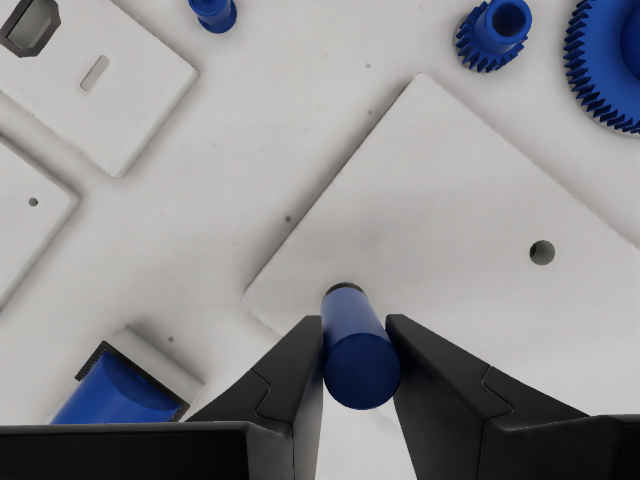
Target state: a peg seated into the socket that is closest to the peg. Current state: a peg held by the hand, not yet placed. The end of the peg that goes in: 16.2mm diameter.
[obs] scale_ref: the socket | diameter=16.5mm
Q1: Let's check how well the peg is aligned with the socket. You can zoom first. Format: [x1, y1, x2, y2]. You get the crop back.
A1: [280, 200, 470, 390]
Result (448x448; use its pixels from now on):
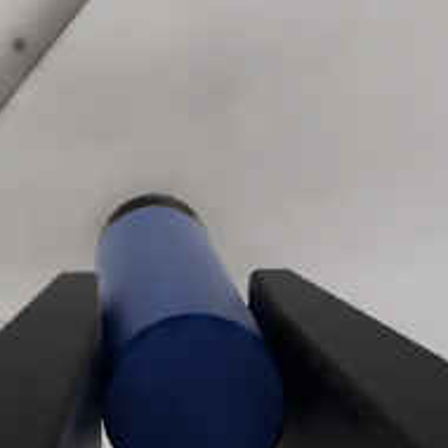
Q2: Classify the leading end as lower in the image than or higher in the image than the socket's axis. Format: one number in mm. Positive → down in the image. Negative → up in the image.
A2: -3
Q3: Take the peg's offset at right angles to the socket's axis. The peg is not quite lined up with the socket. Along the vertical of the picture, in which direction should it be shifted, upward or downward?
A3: Downward
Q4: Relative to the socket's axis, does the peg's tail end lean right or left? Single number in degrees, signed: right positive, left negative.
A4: 1
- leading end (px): [154, 264]
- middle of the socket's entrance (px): [154, 248]
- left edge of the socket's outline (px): [99, 248]
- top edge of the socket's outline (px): [154, 194]
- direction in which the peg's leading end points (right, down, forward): [-0.01, -0.08, 1.00]
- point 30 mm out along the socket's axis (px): [166, 303]
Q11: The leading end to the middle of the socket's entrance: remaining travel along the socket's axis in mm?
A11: Can't tell exactly when looking along the axis: probably 15 to 32 mm. A look from the side would help.
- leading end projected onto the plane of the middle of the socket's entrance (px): [147, 229]
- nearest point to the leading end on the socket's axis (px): [162, 286]
